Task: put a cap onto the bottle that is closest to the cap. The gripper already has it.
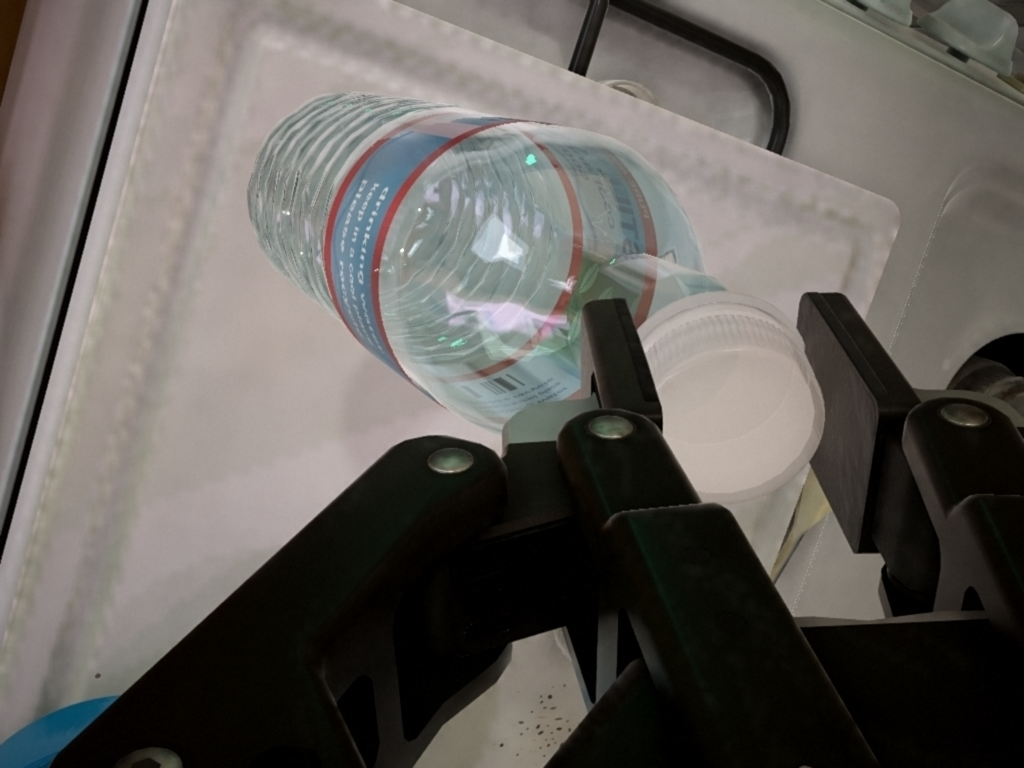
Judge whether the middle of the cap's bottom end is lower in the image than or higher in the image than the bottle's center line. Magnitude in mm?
2.2 mm lower
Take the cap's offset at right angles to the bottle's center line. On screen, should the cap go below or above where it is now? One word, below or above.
above
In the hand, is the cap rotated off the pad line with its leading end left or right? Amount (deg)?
0°
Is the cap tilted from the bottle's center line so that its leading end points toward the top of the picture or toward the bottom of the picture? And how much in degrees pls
22° up
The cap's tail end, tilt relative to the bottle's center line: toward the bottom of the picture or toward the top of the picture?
down
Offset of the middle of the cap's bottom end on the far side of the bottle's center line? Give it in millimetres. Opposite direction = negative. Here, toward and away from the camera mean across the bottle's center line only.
-3.8
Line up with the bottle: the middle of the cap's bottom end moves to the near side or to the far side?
far side
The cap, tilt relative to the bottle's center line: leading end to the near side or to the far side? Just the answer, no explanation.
far side
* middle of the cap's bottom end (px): (711, 376)
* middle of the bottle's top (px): (679, 346)
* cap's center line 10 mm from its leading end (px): (724, 412)
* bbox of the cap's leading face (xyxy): [617, 290, 807, 455]
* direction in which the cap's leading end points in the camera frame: [-0.02, -0.51, 0.86]
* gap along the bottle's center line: 15.6 mm
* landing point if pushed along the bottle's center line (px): (656, 351)
